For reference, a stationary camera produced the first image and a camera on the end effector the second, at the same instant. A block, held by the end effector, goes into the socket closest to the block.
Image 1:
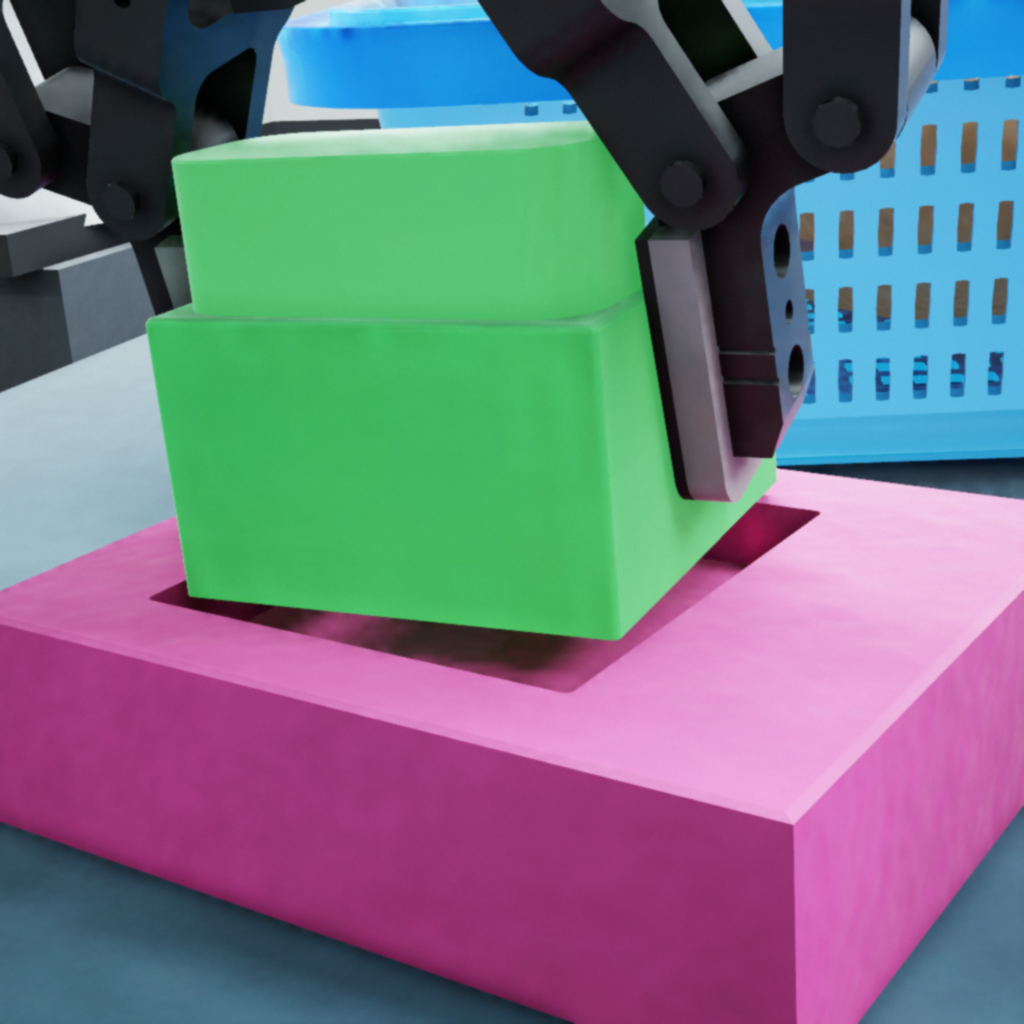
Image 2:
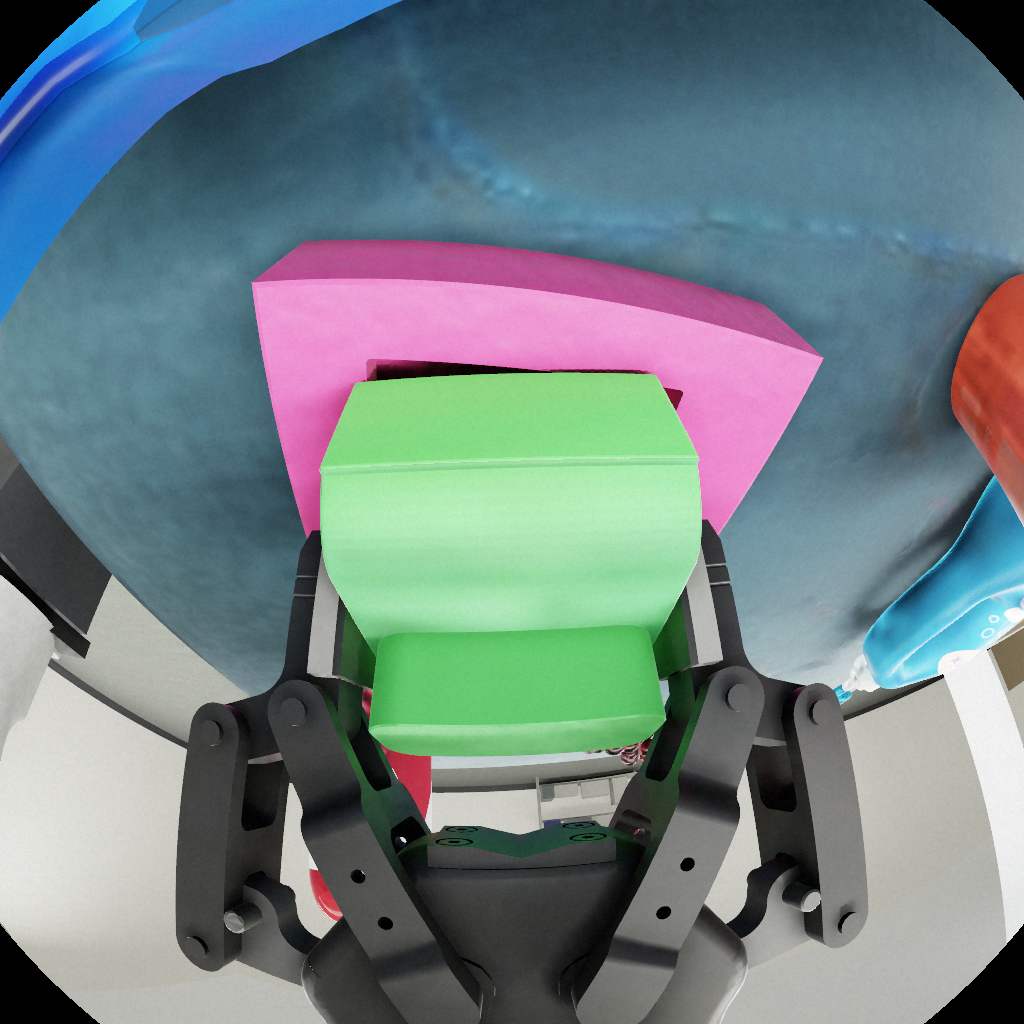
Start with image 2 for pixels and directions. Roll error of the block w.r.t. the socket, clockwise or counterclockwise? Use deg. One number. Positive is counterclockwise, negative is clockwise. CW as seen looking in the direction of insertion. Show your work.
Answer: Across its leading end, its midline runs from (382, 490) to (633, 483)
Matched to the socket, that would run from (379, 476) to (629, 496)
So it's rolled about 9° counterclockwise
So: 9

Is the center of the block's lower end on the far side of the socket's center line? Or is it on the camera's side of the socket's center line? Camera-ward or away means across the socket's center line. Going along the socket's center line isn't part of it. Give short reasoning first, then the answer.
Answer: Image 2: leading end at (508, 486), socket at (511, 489)
Image 1: leading end at (497, 534), socket at (494, 554)
Let g be the gap along the axis, d the offset away from image 2's camera, and s the offset to the right in image 2
s ≈ -0.7 mm
In image 2 it looks -0.8 mm out along the axis: 0.7 g + 0.71 d = -0.8
In image 1 it looks 2.7 mm out along the axis: 0.94 g - 0.31 d - 0.15 s = 2.7
Solving: g = 1.8 mm, d = -2.9 mm
So: camera's side

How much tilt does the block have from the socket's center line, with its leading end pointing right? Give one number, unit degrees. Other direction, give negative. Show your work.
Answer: Leading end at (508, 486)
50 mm back along its center line: (516, 687)
If it were straight, that would be at (523, 686)
The difference has a component of 6.3 px left
At about 5.73 px/mm, that's 6.3 / 5.73 = 1.1 mm
Its rear end leans asin(1.1 / 50) = 1° that way, so its leading end points right
So: 1
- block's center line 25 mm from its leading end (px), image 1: (480, 361)
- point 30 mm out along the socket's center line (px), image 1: (478, 343)
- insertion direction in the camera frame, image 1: [0.07, 0.94, 0.32]
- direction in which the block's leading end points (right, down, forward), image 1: [0.09, 0.94, 0.32]
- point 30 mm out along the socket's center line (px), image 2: (519, 591)
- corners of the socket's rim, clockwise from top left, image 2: (365, 358), (684, 390), (601, 571), (384, 563)
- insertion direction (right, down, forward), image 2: [-0.06, -0.73, 0.68]
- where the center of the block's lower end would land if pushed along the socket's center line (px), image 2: (508, 480)
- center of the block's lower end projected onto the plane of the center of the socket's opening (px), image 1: (498, 546)
